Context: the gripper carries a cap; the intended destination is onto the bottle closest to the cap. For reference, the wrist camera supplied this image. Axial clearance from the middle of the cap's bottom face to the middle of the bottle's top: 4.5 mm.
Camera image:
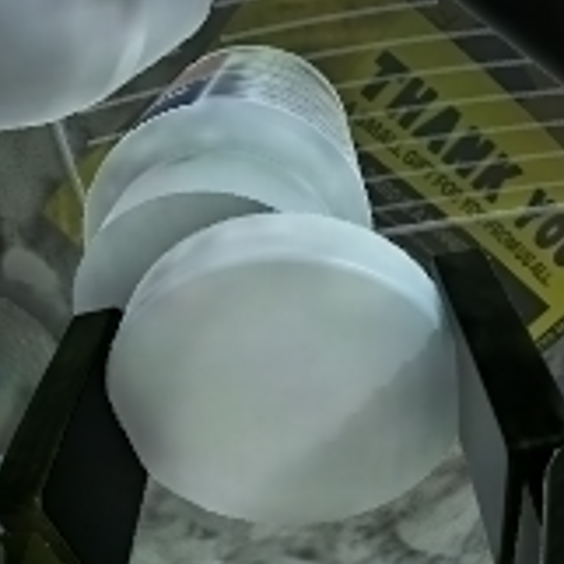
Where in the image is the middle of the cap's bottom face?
(287, 364)

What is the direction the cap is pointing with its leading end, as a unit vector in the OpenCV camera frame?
[0.01, -0.58, 0.82]

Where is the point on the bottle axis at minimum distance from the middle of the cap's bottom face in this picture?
(204, 343)

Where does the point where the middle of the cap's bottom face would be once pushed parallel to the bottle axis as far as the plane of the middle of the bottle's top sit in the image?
(287, 345)

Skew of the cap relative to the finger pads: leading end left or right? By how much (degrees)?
Right, 1°

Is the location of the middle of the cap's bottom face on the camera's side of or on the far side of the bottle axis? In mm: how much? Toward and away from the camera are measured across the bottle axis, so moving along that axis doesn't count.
Far side, 2.1 mm

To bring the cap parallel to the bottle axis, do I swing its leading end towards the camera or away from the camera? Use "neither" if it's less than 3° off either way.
neither

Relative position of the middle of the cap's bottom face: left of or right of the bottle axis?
Right

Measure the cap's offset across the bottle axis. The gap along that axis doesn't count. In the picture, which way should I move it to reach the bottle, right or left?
left

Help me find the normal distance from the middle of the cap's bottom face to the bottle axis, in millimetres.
11.8 mm
